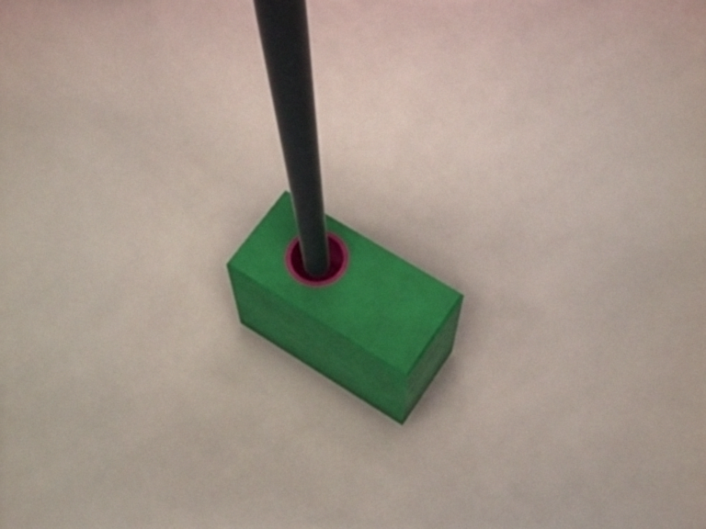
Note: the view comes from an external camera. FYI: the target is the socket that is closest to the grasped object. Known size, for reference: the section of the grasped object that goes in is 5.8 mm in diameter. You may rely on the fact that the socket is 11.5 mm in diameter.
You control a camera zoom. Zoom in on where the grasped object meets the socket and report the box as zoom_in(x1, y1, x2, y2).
zoom_in(240, 170, 390, 320)
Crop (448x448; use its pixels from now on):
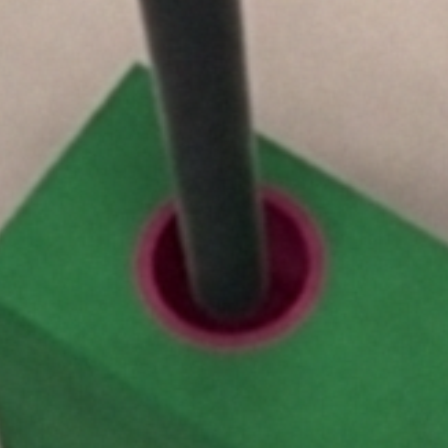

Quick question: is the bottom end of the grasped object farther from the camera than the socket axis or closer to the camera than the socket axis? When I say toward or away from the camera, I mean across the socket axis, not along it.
closer

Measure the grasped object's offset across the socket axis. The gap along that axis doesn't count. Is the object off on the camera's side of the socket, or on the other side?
the camera's side

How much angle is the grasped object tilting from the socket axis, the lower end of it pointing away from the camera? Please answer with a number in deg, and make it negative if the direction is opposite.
-4.7

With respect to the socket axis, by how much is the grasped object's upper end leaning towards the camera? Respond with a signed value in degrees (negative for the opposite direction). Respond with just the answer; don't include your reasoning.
-4.7

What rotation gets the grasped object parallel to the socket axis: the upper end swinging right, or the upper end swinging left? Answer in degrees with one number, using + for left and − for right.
-1.9

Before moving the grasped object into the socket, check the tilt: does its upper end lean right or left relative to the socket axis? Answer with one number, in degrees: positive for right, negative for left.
-1.9

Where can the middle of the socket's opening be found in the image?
(230, 262)

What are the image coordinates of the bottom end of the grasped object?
(231, 292)

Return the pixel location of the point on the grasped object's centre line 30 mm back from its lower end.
(197, 55)

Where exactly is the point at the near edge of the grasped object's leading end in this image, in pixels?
(233, 324)

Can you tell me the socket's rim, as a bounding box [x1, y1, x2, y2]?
[151, 192, 310, 334]

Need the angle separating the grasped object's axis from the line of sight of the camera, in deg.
30.7°

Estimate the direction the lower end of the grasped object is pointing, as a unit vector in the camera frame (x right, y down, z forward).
[0.04, 0.51, 0.86]

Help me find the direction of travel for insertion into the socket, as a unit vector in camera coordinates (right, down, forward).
[0.00, 0.44, 0.90]

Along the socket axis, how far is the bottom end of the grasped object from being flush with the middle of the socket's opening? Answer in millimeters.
1 mm

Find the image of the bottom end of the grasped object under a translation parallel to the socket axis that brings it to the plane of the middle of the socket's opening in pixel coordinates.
(231, 299)
